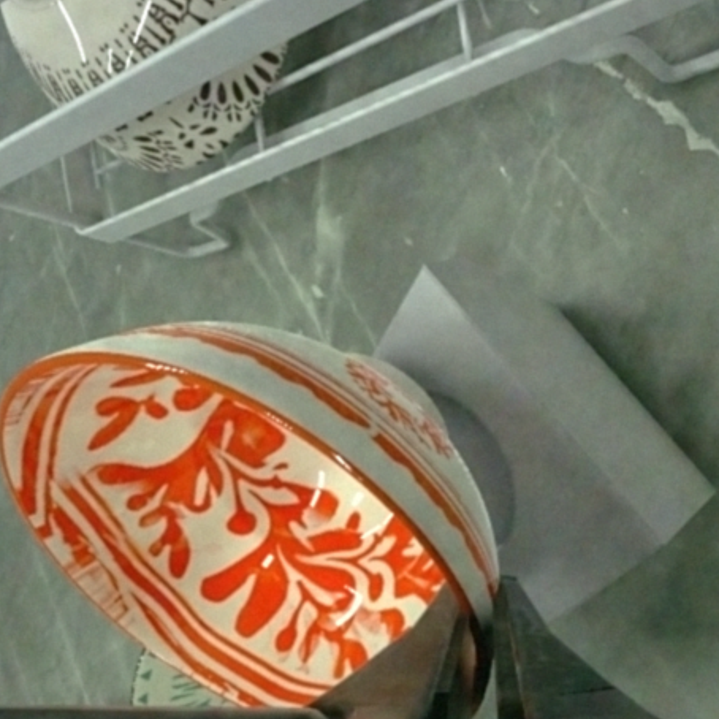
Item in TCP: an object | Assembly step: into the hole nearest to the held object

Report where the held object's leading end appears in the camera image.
(372, 426)
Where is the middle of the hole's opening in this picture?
(438, 480)
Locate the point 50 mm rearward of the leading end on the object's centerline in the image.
(271, 549)
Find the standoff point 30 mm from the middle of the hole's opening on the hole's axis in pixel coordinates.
(362, 520)
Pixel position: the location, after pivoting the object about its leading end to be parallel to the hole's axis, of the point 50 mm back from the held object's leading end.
(215, 489)
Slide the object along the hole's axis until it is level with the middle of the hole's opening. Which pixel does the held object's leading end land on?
(393, 417)
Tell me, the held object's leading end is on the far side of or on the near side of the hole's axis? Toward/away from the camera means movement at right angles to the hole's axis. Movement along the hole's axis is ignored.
far side
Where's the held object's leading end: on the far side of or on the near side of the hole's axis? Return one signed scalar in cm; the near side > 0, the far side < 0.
-0.57
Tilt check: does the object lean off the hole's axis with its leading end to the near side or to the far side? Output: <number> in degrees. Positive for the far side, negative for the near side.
5
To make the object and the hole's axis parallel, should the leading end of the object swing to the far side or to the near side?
near side
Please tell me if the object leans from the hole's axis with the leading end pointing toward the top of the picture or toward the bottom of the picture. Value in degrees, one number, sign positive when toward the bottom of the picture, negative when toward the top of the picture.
-21
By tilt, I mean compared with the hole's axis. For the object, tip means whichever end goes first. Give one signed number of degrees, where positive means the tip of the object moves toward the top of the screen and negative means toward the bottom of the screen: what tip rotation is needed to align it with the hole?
-21
